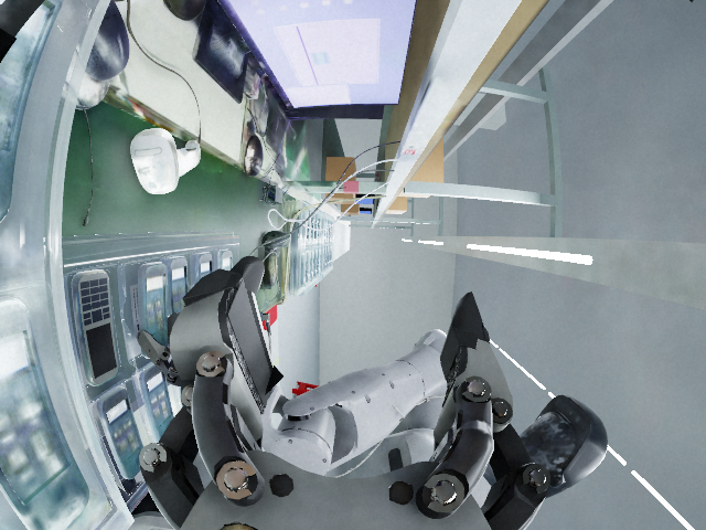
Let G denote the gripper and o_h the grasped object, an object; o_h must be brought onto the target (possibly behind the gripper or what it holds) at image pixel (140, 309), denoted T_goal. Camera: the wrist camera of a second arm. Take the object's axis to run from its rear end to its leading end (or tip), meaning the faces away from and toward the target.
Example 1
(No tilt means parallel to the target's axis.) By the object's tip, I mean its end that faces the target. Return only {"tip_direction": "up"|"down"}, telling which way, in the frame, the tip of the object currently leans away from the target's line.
{"tip_direction": "up"}
